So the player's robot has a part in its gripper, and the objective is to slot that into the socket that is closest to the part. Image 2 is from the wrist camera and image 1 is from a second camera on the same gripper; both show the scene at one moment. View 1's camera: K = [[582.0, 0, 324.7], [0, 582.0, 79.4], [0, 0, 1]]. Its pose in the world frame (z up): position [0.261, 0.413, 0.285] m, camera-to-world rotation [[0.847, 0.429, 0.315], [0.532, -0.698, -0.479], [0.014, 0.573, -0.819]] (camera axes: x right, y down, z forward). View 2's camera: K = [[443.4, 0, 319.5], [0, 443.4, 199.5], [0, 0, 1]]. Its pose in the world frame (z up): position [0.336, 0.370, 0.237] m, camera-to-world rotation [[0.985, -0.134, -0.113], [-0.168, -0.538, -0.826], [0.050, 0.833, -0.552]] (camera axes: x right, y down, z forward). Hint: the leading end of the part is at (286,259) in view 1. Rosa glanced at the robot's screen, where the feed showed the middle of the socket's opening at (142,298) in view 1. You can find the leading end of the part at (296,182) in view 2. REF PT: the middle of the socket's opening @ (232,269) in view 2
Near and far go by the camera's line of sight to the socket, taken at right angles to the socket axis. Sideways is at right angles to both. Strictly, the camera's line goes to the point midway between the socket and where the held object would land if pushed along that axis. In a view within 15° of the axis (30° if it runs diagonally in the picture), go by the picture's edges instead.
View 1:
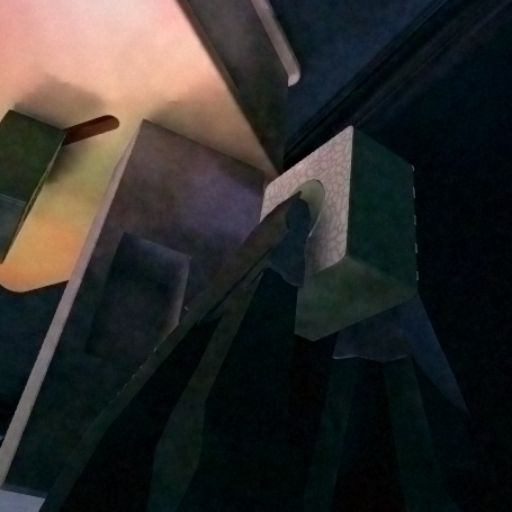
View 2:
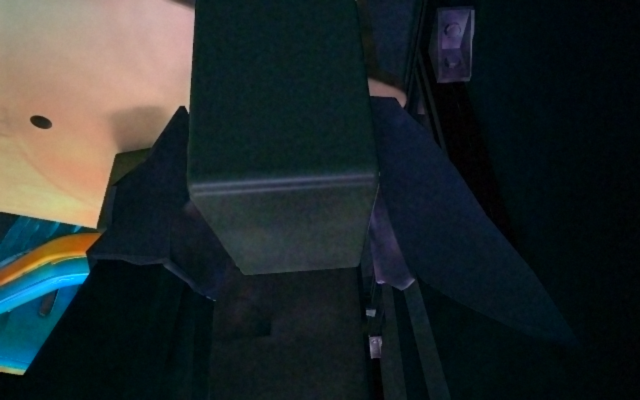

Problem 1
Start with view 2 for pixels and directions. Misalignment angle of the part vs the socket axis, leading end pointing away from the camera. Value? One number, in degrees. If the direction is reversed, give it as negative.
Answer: 12

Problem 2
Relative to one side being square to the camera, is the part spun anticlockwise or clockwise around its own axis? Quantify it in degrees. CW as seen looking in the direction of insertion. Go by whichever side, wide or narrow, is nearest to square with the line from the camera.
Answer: 4 degrees clockwise

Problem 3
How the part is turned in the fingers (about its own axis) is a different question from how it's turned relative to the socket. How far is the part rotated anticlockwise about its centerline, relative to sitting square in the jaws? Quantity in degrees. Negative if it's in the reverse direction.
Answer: 1

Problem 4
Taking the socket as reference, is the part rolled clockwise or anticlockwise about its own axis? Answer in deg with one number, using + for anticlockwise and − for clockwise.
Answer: 0

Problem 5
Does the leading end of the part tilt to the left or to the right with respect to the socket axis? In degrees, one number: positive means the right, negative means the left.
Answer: -3

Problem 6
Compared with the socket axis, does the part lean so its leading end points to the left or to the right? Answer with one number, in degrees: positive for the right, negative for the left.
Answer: -3
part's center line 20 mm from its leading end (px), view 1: (335,231)
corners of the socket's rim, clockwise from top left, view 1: (122,231), (192,256), (166,377), (80,352)
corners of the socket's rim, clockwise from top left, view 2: (199,215), (273,205), (271,335), (183,344)
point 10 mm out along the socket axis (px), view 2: (219,253)
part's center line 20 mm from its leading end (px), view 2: (288,126)
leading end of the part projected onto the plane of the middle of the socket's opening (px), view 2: (325,259)
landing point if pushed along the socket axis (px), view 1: (225,327)

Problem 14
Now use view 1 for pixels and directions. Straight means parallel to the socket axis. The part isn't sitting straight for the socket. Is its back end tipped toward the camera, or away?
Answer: Toward

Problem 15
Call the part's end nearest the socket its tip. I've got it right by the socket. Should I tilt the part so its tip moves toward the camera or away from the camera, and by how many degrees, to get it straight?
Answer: Tip toward the camera, 5°

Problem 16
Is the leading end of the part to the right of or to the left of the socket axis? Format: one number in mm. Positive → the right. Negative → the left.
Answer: 24

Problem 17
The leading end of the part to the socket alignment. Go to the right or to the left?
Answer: left
